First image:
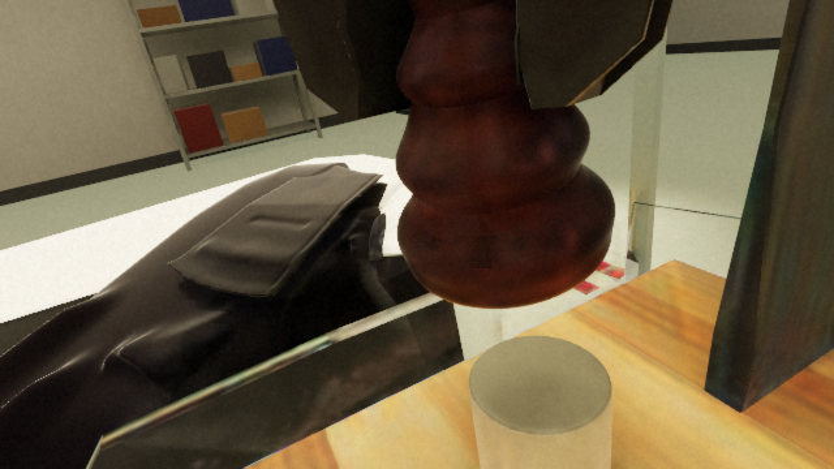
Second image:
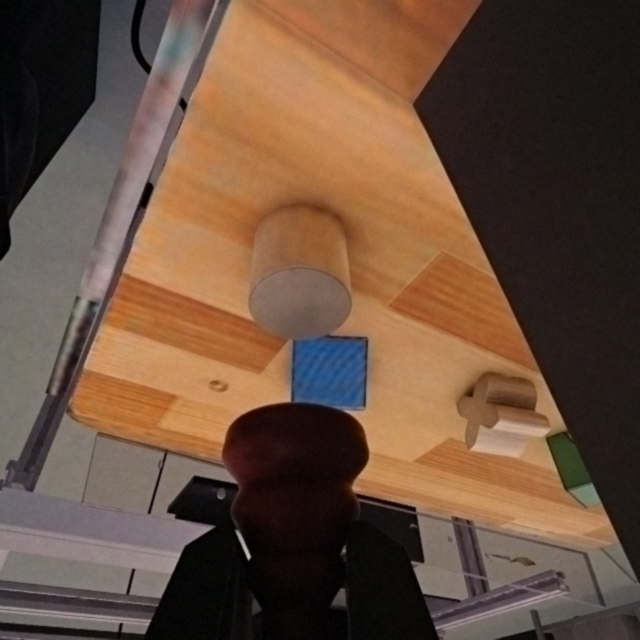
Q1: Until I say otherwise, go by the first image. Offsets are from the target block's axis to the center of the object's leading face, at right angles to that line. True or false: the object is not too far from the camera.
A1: True

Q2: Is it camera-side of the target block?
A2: Yes.

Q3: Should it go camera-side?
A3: No.

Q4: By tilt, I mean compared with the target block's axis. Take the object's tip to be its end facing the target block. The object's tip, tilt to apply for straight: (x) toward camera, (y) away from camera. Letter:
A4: x

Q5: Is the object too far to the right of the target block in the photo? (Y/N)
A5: N

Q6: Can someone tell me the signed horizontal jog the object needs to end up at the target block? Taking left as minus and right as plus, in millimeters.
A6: +4 mm

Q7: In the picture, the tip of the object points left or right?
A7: right

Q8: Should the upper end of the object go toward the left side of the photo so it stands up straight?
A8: No
